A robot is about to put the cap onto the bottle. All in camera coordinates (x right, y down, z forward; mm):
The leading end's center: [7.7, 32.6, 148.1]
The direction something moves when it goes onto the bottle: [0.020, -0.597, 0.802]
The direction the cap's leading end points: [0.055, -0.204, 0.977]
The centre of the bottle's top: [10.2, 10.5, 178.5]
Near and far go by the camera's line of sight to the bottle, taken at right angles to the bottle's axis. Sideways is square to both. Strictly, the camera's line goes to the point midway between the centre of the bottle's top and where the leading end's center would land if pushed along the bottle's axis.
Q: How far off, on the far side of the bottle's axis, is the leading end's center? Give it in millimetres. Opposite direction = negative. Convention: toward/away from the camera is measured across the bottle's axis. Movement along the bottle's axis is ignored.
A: 0

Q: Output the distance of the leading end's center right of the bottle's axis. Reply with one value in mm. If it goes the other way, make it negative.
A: -2

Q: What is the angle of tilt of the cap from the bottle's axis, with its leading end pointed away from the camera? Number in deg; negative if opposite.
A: 25

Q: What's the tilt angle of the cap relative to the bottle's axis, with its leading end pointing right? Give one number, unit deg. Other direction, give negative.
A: 1
